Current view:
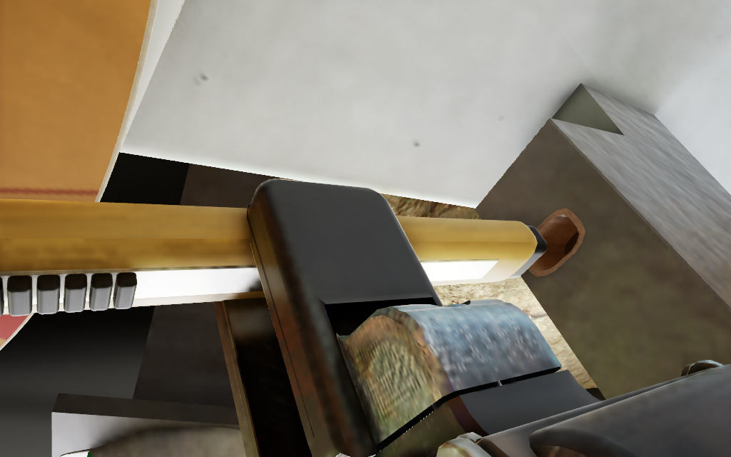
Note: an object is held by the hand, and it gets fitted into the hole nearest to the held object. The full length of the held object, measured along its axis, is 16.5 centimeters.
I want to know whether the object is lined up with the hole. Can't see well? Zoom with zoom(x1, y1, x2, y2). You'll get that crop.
zoom(400, 100, 680, 380)
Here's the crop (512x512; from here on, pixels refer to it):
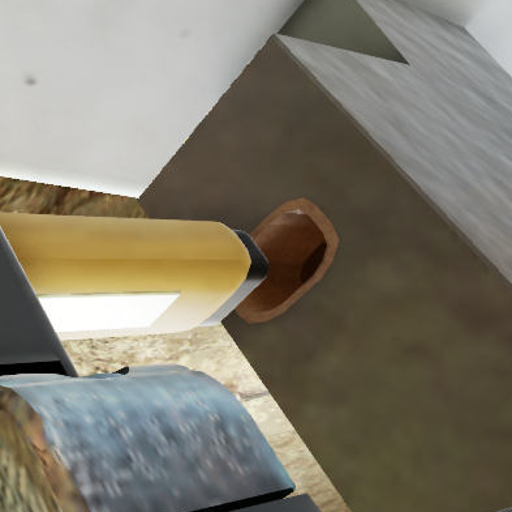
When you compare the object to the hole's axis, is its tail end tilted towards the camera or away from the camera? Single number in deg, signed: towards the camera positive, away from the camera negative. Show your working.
Leading end at (232, 278)
20 mm back along its center line: (115, 279)
If it were straight, that would be at (117, 281)
The difference has a component of 2.2 px away from the camera
At about 6.75 px/mm, that's 2.2 / 6.75 = 0.3 mm
Its tail end leans asin(0.3 / 20) = 1° that way, so its leading end points towards the camera
Final answer: -1
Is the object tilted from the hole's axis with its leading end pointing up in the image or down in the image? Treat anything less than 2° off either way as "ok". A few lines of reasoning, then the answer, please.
Leading end at (232, 278)
20 mm back along its center line: (115, 279)
If it were straight, that would be at (117, 281)
The difference has a component of 1.7 px up in the image
At about 9.21 px/mm, that's 1.7 / 9.21 = 0.2 mm
Its tail end leans asin(0.2 / 20) = 1° that way, so its leading end points down in the image
Final answer: ok
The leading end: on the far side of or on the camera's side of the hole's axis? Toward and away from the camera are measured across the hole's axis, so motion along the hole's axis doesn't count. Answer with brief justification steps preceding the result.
Leading end at (232, 278), hole at (276, 263)
Gap along the axis ≈ 15.7 mm
Pushed straight in, it lands at (307, 276)
Its miss has a component of 31.0 px towards the camera
Scale that way ≈ 6.71 px/mm
Offset = 31.0 / 6.71 = 4.6 mm
Final answer: Camera's side
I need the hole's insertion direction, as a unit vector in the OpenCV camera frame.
[0.82, 0.01, 0.57]
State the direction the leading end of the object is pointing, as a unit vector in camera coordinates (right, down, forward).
[0.83, 0.02, 0.55]
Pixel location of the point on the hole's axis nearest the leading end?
(201, 264)
